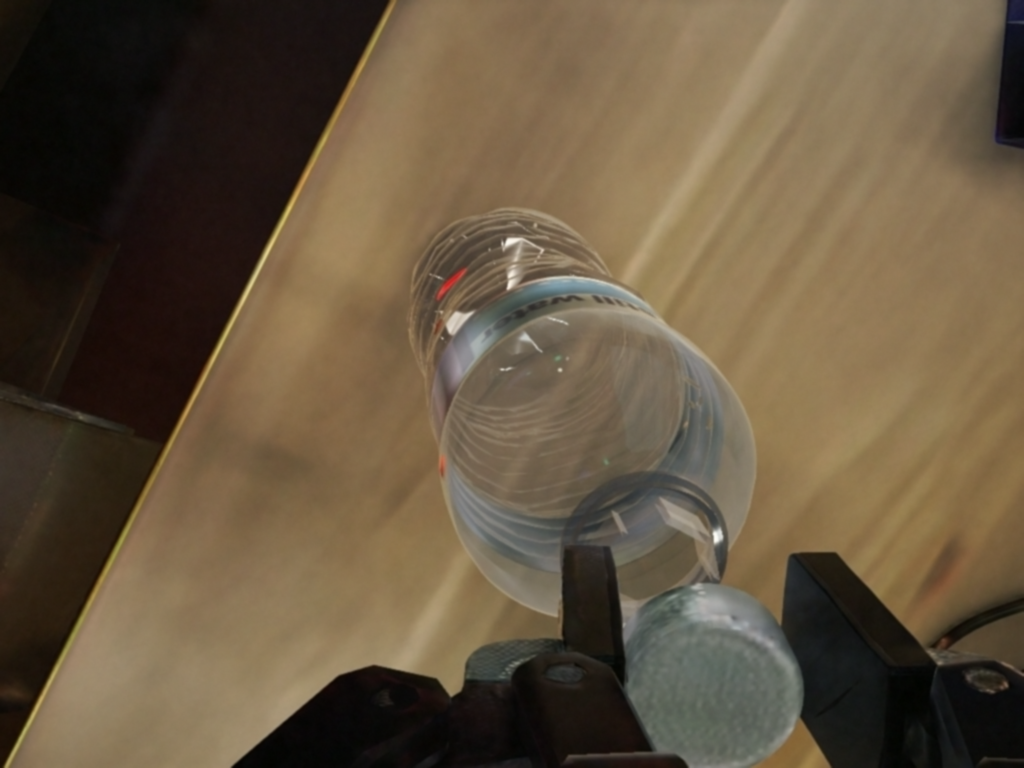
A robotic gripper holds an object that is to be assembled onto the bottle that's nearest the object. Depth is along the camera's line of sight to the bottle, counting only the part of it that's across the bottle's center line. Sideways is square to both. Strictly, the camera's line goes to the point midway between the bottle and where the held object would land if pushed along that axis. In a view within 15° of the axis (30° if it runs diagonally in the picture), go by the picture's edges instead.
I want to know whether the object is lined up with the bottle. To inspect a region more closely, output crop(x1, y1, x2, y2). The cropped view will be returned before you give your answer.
crop(450, 368, 850, 768)
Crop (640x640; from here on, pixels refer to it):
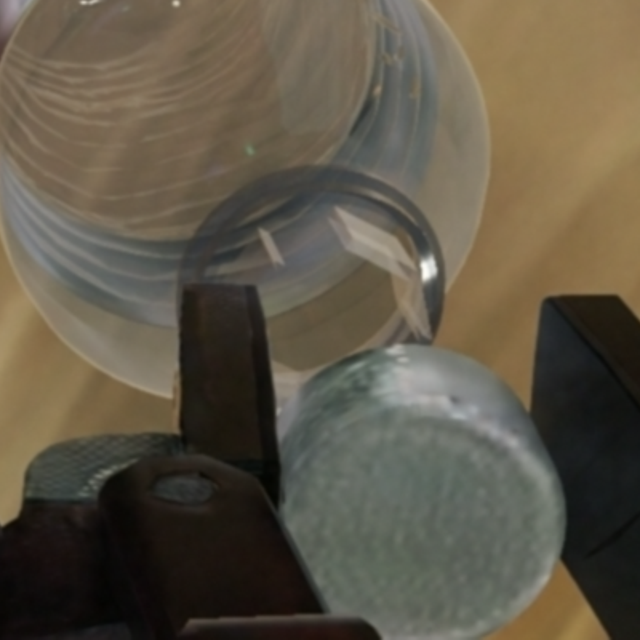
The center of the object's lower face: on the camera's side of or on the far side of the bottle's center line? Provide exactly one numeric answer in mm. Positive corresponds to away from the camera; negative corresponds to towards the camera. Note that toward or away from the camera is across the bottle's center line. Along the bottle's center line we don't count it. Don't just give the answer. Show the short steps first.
Leading end at [400, 469], bottle at [333, 333]
Gap along the axis ≈ 20.9 mm
Pushed straight on, it lands at [342, 356]
Its miss has a component of 25.1 px away from the camera
Scale that way ≈ 8.41 px/mm
Offset = 25.1 / 8.41 = 3.0 mm
Answer: +3.0
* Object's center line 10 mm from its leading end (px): [421, 535]
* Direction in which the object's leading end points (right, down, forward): [-0.03, -0.35, 0.94]
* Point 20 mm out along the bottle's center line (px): [387, 438]
